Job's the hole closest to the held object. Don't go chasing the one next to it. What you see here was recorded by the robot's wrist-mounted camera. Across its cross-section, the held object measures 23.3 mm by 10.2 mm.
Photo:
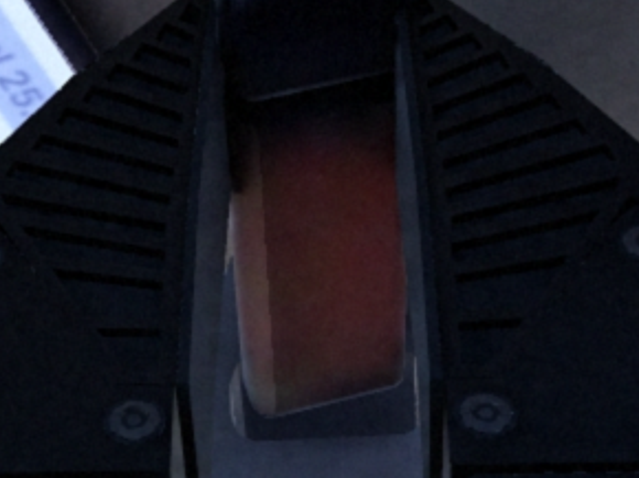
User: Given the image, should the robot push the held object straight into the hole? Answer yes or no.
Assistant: No. Twist the held object 14° clockwise, as seen from its rear end. Then guide it straight in.

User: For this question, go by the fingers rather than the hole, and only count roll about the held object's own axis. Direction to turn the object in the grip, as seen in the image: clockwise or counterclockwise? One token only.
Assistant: clockwise

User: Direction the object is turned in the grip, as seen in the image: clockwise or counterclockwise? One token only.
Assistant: counterclockwise

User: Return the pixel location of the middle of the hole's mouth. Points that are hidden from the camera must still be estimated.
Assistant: (327, 393)

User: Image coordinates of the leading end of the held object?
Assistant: (324, 384)

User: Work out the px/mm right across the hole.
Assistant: 6.8

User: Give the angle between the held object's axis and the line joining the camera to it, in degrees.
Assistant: 38

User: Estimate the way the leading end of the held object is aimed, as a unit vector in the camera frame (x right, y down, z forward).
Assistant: [0.05, 0.75, 0.66]

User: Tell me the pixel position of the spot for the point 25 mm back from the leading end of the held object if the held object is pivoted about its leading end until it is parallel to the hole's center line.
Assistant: (317, 272)

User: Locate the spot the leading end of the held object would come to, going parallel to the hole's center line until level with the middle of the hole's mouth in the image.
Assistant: (324, 392)

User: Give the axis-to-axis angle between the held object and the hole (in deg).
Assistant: 1
